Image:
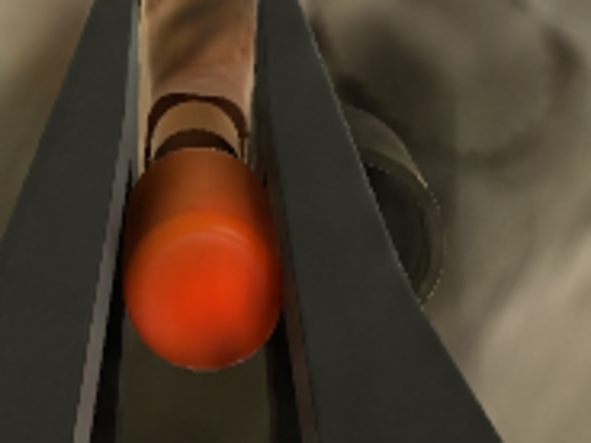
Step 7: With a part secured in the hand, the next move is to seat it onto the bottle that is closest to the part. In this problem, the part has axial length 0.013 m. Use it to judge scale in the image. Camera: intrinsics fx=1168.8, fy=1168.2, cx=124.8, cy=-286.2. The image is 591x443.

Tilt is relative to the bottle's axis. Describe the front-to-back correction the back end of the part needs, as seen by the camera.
Leaning toward the camera
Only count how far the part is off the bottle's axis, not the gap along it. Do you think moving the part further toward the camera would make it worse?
Yes
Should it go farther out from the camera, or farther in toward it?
Farther out from the camera, 2.4 mm.
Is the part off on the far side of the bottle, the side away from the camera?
No
